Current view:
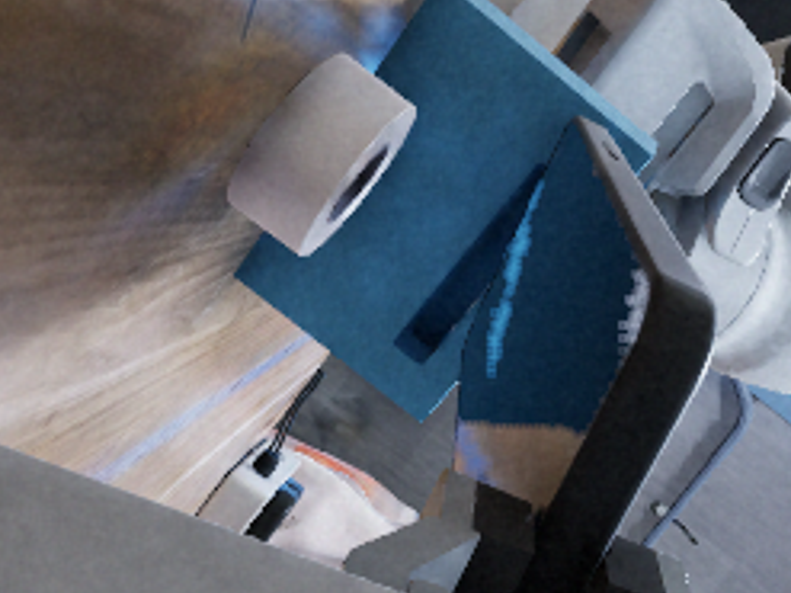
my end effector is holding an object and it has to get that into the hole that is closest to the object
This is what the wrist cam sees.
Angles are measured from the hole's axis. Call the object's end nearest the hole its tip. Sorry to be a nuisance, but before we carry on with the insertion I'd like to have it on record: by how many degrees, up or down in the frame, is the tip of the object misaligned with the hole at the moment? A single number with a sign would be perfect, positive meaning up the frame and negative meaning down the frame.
-2°
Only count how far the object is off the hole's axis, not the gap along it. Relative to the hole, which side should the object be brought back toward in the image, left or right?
Left
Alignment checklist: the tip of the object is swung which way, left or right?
left
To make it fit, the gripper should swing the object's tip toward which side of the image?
Right
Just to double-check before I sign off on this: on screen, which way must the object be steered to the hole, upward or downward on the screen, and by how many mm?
Downward, 16.3 mm
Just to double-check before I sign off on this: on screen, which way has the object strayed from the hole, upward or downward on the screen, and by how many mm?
Upward, 16.3 mm
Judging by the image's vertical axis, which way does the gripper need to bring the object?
Down
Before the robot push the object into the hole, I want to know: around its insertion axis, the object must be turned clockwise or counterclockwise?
Clockwise
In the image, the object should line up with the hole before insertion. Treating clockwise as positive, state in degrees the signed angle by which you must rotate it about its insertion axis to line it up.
+13°
